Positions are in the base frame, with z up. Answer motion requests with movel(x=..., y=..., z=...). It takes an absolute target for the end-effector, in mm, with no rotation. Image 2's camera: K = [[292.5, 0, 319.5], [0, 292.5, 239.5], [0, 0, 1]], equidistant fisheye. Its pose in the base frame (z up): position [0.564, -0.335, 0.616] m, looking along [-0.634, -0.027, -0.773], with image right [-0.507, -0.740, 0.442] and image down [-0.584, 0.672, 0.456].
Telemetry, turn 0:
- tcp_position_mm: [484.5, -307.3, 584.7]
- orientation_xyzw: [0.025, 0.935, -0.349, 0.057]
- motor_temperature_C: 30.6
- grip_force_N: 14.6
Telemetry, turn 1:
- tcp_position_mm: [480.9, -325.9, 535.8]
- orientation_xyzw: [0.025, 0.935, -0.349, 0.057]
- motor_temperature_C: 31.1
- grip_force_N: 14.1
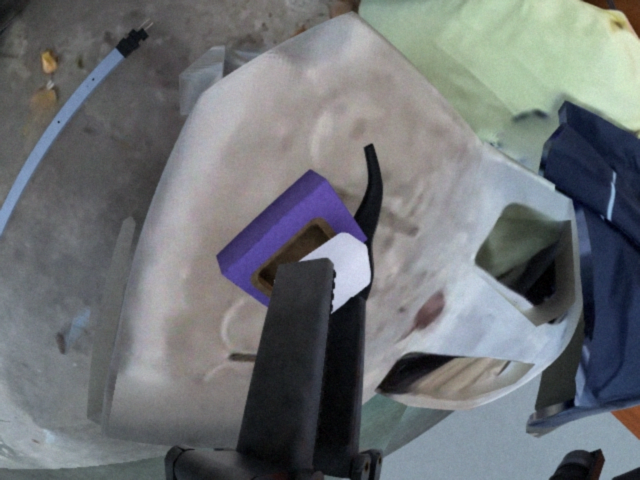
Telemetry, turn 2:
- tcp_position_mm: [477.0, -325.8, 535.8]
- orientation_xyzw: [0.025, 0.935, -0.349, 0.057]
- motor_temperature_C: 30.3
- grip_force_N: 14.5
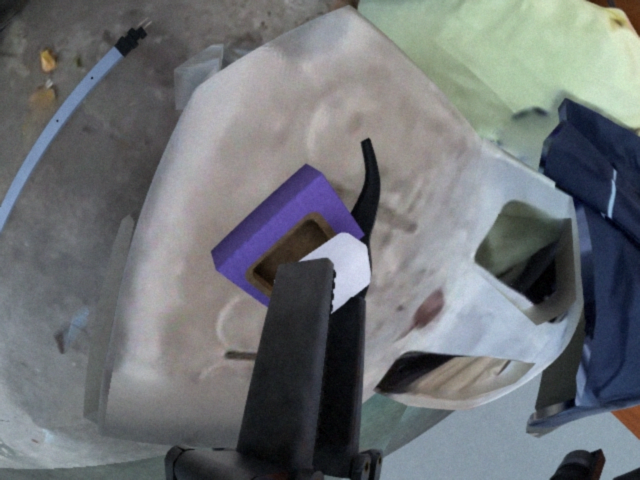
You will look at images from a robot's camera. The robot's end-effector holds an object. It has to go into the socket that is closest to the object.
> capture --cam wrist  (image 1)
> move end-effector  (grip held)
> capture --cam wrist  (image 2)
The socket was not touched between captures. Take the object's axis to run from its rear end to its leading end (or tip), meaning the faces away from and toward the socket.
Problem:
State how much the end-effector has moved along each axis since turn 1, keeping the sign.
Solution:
[-3.9, 0.1, 0.0]
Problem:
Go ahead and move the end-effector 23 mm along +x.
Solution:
movel(x=500.0, y=-325.8, z=535.8)
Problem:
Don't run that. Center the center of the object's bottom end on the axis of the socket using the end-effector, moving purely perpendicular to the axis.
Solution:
movel(x=474.0, y=-321.5, z=535.8)
